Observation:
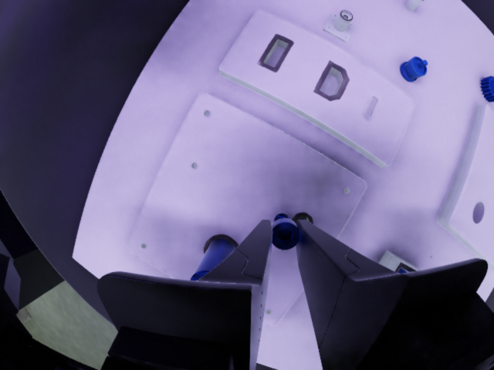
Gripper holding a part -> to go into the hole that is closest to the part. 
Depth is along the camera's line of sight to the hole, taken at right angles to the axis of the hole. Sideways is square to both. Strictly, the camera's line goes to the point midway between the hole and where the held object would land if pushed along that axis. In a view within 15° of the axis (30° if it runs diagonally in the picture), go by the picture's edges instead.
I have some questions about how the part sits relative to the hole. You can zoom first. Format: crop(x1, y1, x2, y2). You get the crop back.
crop(230, 180, 340, 290)
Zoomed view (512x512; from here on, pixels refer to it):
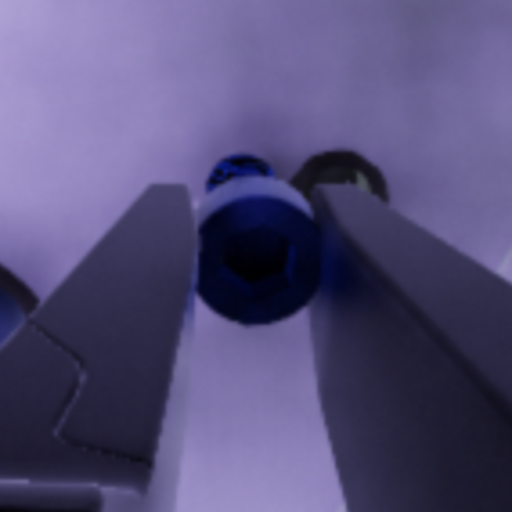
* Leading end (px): [241, 186]
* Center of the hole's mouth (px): [337, 202]
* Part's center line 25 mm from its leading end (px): [252, 251]
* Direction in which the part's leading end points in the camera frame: [0.10, -0.10, 0.99]
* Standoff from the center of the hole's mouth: 3.0 mm
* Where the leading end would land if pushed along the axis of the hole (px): [239, 180]
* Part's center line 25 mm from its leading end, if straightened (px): [266, 250]
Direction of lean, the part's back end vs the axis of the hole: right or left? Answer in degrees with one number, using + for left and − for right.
2.8
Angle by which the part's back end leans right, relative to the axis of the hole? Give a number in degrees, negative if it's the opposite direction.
-2.8
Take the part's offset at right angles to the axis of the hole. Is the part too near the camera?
Yes
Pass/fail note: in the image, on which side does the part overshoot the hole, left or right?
Left
